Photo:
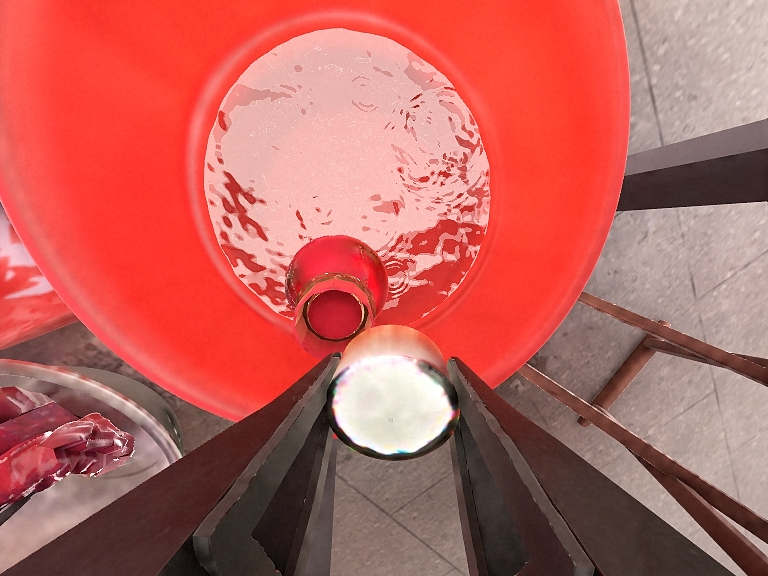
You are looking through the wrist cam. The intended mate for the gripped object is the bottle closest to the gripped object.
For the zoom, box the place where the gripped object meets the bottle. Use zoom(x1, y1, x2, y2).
zoom(220, 210, 480, 470)
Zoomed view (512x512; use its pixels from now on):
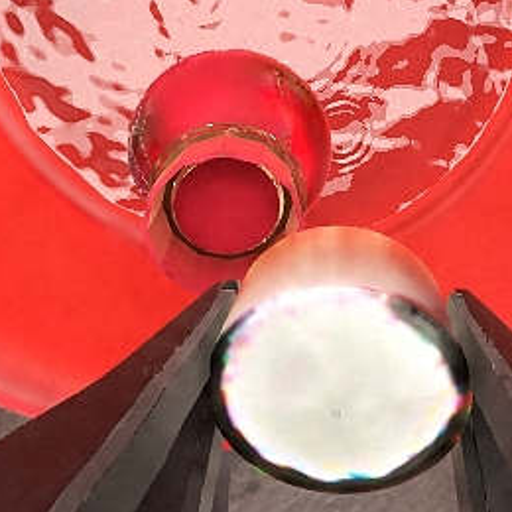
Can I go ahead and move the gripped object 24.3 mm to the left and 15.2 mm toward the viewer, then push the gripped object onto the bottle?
Not yet. Swing the gripped object's back end 12° to the right and 2° toward the viewer, pivoting on its leading end. Then make that move, and push it straight on.
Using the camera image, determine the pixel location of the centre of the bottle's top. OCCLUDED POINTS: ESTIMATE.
[225, 227]
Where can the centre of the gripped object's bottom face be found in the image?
[339, 316]
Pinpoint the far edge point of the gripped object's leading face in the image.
[344, 397]
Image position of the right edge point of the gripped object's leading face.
[443, 314]
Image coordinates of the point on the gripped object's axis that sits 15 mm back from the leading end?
[337, 368]
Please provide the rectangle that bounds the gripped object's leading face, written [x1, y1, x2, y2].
[238, 223, 443, 396]
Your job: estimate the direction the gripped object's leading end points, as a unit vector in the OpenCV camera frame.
[0.06, -0.30, 0.95]
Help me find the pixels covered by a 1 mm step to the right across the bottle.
4.1
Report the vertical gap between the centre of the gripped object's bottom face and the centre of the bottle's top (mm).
21.4
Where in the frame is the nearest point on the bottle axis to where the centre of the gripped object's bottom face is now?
[218, 271]
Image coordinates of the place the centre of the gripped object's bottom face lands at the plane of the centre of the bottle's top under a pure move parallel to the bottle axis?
[324, 268]
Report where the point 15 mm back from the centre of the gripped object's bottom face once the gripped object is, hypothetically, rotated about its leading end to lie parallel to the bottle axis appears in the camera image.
[354, 364]
